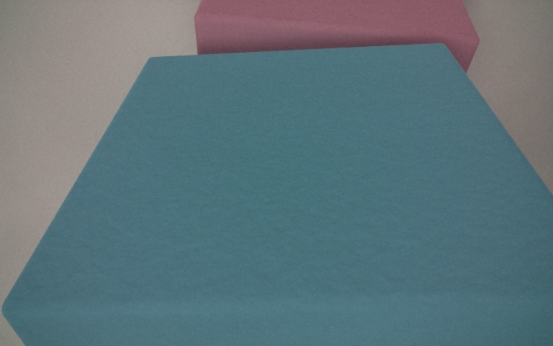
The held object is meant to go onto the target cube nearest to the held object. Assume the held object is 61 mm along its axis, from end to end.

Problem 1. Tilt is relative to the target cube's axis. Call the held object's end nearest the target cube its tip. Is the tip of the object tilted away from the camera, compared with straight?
Yes
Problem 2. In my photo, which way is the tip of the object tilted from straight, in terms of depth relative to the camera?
Away from the camera
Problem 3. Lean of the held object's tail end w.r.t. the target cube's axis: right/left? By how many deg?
3.6° right
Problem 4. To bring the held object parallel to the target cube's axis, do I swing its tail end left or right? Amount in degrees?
3.6° left
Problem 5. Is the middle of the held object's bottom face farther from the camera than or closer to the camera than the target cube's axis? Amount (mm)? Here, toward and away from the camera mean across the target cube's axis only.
0.3 mm farther
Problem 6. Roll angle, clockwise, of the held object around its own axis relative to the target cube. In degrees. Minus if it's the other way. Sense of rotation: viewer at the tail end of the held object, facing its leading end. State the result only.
-6.5
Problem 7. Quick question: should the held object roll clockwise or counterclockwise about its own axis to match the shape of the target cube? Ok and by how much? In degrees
6.5° clockwise
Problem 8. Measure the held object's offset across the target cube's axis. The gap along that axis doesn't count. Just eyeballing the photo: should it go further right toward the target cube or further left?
It should go further right.
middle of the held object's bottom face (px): (298, 166)
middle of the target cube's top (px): (319, 135)
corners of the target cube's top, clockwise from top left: (191, 13), (484, 38), (407, 217), (209, 199)
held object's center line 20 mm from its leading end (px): (300, 225)
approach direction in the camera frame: [0.08, -0.73, 0.68]
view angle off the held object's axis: 37.3°
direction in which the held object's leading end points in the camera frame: [0.02, -0.62, 0.79]
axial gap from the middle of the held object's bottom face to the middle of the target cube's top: 11.3 mm
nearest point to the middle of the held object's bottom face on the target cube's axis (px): (319, 166)
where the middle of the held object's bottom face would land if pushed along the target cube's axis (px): (300, 135)
